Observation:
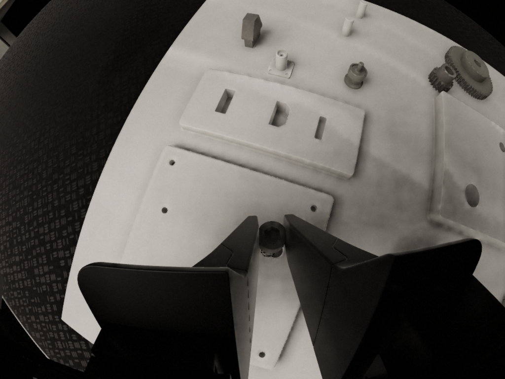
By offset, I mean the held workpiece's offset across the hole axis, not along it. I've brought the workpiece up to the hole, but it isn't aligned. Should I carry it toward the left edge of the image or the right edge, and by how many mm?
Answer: The right edge, 4.4 mm
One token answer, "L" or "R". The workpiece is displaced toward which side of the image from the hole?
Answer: L
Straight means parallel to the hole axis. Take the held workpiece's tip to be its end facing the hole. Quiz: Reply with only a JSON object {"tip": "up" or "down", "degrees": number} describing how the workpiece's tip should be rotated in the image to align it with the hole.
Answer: {"tip": "up", "degrees": 14}
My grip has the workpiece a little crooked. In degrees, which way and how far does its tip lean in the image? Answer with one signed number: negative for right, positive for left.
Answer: 4°
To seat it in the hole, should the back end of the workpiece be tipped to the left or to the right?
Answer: left
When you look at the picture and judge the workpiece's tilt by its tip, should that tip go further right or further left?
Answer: The tip should go further right.
